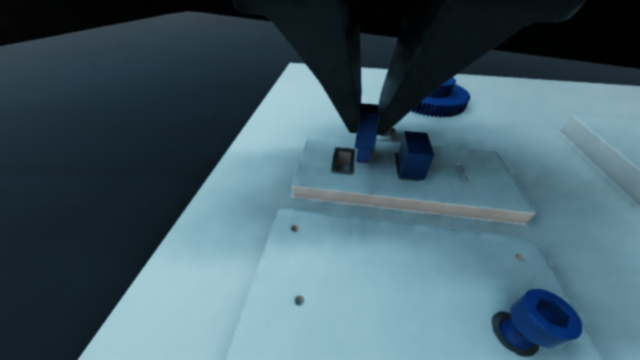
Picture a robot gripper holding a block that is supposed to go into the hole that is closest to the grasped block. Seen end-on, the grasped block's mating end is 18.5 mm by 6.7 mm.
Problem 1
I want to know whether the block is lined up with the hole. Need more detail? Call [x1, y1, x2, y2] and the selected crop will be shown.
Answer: [300, 90, 420, 210]
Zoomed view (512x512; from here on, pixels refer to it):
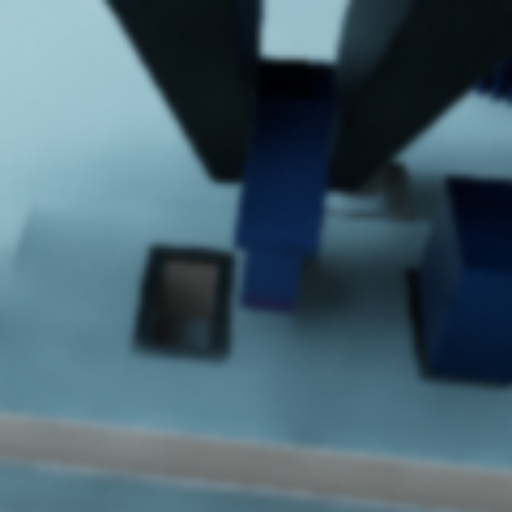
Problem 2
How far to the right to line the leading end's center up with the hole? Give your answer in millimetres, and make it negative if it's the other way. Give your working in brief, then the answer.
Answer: Leading end at x=269, y=267, hole at x=186, y=299
Gap along the axis ≈ 6.6 mm
Pushed straight in, it lands at x=263, y=308
Its miss has a component of 77.5 px to the right
Scale that way ≈ 7.58 px/mm
Offset = 77.5 / 7.58 = 10.2 mm
Answer: -10.2
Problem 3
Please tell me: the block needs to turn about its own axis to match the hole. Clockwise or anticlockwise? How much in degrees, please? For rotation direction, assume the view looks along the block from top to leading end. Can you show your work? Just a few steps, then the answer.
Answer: Across its leading end, its midline runs from x=243, y=264 to x=296, y=270
Matched to the hole, that would run from x=243, y=265 to x=296, y=269
So it's rolled about 2° clockwise
Answer: Anticlockwise, 2 degrees
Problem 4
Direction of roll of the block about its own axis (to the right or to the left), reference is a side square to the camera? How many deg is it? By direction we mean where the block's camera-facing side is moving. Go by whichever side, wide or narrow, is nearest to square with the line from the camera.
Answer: Right, 2 degrees
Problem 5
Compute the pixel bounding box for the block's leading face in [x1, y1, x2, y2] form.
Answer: [239, 225, 298, 314]
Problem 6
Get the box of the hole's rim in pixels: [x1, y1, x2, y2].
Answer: [151, 254, 217, 349]
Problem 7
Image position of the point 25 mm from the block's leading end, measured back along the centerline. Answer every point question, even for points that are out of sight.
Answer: x=295, y=86
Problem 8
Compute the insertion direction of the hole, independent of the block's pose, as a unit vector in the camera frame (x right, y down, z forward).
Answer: [-0.02, 0.74, 0.67]
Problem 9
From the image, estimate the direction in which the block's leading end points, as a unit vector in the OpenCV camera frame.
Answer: [0.00, 0.74, 0.67]
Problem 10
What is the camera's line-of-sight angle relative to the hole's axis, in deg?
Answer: 53 degrees
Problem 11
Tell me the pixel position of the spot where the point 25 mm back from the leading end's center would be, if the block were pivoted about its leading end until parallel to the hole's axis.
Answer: x=299, y=87
